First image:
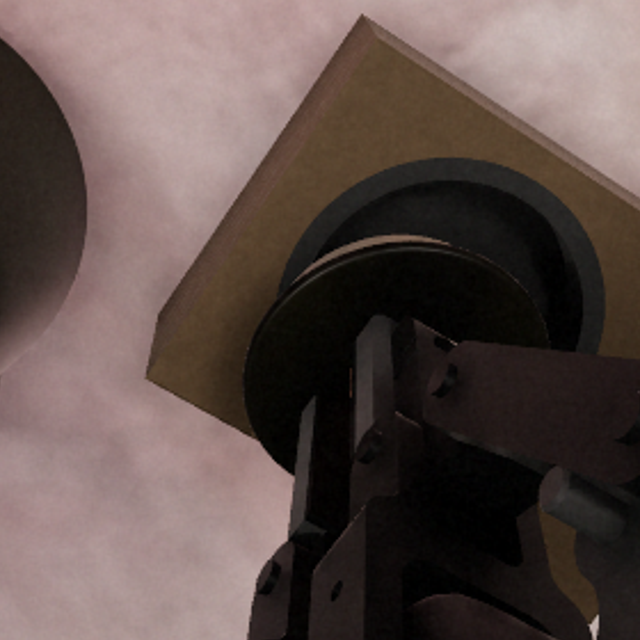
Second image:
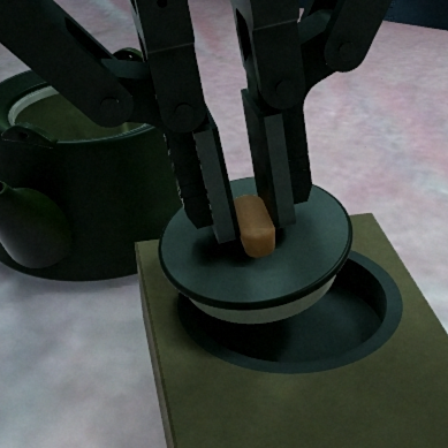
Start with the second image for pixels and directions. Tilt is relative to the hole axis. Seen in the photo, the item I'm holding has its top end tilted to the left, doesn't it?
Yes
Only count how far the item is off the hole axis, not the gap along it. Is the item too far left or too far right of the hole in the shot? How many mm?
Left, 9 mm
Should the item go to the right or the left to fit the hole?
It should go to the right.
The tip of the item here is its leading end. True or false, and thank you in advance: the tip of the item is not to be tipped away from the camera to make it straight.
True
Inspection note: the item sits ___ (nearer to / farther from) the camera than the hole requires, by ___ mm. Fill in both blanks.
Farther from, 7 mm
